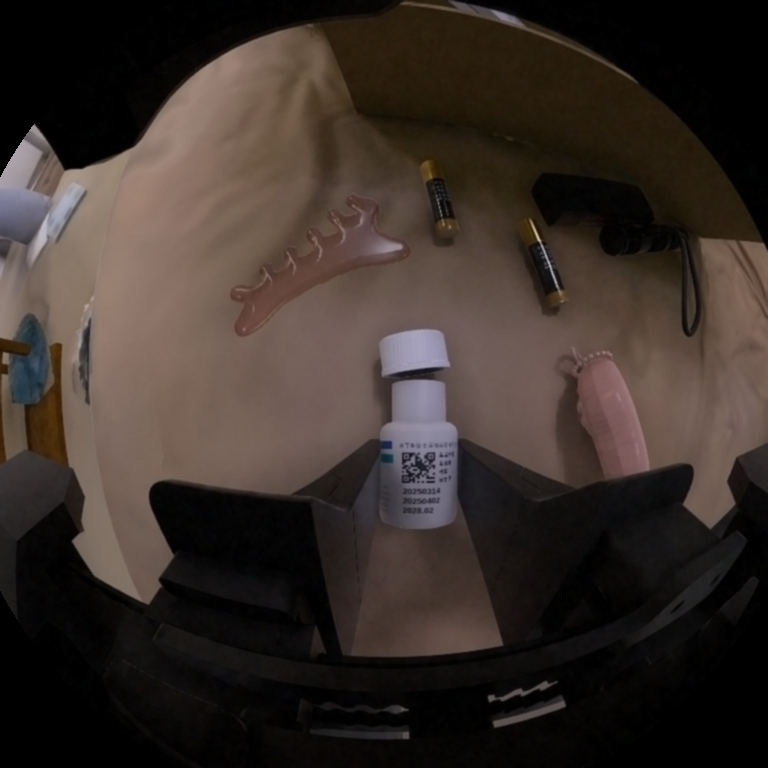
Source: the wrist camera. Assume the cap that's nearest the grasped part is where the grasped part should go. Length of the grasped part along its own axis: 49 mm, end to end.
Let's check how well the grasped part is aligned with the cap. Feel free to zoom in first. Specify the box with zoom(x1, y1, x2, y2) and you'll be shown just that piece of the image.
zoom(290, 340, 520, 570)
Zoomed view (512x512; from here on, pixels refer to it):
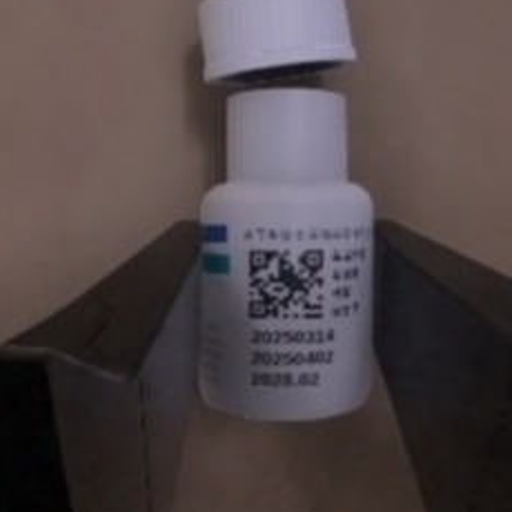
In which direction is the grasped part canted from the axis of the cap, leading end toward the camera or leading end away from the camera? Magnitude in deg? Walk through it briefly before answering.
If it were straight, the grasped part would be seen about 87° from end-on
It's seen about 79° from end-on
Its rear end leans 87 - 79 = 8° toward the camera, so its leading end points away from the camera
Final answer: away, 8°
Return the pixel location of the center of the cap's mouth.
(281, 72)
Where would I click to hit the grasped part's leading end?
(286, 100)
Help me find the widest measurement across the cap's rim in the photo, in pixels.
130 px
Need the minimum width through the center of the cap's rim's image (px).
13 px
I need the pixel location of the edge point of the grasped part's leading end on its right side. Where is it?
(345, 99)
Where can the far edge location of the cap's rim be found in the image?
(281, 78)
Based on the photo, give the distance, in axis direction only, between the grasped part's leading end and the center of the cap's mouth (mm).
4.6 mm
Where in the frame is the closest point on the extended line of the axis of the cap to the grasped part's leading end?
(285, 100)
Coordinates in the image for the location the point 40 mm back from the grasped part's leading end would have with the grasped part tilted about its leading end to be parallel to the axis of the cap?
(316, 340)
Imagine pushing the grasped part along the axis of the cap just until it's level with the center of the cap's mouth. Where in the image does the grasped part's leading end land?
(282, 72)
